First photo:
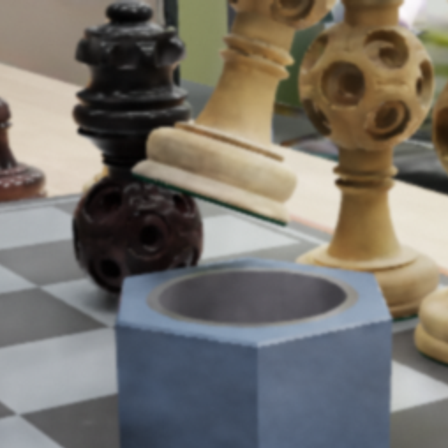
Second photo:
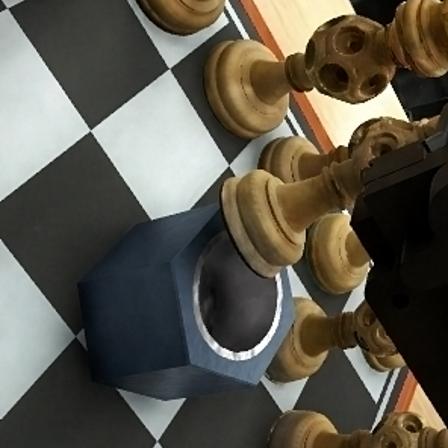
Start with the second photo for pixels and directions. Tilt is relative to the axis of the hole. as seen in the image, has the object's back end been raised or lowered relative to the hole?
it's been raised.

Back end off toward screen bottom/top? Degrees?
Toward screen top, 13°

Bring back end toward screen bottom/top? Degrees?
Toward screen bottom, 13°

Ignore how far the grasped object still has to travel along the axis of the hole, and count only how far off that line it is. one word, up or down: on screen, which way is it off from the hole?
up

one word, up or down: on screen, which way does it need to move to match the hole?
down

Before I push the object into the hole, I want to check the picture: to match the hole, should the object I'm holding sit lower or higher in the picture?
lower

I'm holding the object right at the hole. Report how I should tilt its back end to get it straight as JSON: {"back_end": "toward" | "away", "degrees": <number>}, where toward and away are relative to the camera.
{"back_end": "toward", "degrees": 19}

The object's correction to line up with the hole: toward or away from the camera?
Away
